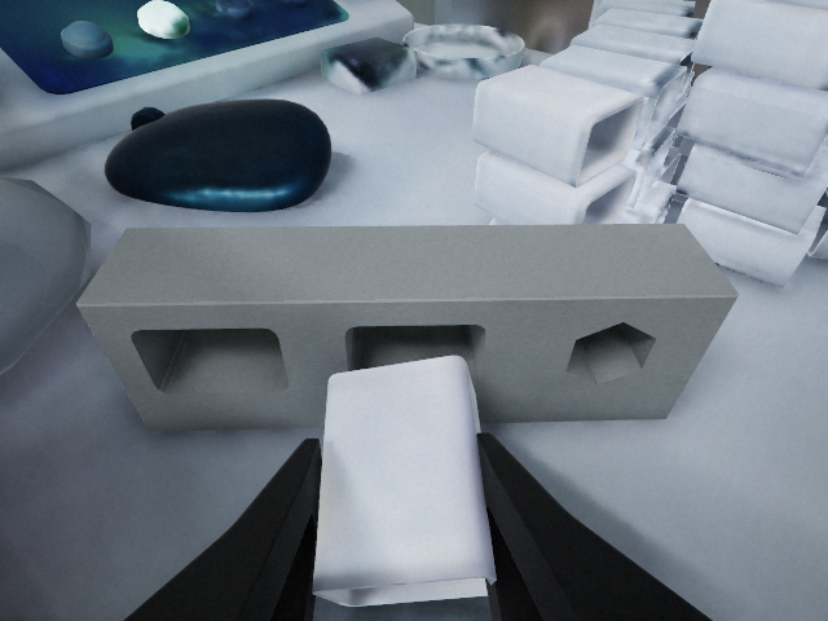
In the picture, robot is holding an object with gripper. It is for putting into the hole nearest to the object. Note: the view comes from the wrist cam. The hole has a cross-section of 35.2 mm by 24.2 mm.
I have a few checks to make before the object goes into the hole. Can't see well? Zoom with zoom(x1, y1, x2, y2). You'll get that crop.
zoom(310, 161, 770, 621)
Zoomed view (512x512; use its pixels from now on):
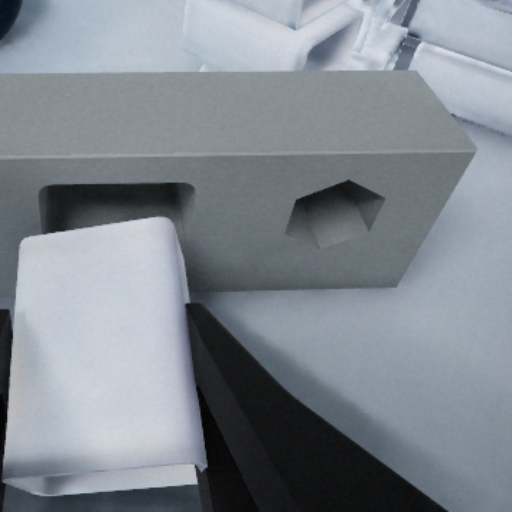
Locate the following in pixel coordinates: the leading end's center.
(104, 249)
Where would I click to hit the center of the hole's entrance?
(116, 220)
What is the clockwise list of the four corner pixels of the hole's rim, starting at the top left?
(36, 184), (197, 182), (186, 252), (44, 255)
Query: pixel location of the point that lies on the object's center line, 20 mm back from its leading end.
(107, 337)
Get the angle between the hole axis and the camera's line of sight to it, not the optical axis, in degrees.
48
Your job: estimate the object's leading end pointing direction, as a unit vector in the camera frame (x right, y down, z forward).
[-0.04, -0.80, 0.60]
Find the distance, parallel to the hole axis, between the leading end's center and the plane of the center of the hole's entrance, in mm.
8.1 mm
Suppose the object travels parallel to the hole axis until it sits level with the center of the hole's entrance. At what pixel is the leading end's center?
(103, 222)
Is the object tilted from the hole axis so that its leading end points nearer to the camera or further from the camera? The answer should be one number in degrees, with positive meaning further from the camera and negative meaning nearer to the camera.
-11
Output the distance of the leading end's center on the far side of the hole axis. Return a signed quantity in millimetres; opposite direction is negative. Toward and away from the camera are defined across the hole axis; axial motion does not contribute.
0.3
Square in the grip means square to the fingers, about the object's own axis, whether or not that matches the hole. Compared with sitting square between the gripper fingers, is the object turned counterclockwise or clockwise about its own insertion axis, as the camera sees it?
Counterclockwise
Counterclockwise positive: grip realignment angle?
-14°
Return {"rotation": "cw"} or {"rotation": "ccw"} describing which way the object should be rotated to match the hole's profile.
{"rotation": "cw"}
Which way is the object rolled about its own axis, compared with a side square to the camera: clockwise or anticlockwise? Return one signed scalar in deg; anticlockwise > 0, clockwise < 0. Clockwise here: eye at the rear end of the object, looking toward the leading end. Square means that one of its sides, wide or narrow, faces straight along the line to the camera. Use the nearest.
13
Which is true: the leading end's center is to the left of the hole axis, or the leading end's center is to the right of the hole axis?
Left
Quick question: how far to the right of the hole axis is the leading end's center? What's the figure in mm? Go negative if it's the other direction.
-3.1
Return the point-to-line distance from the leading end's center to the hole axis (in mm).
3.1
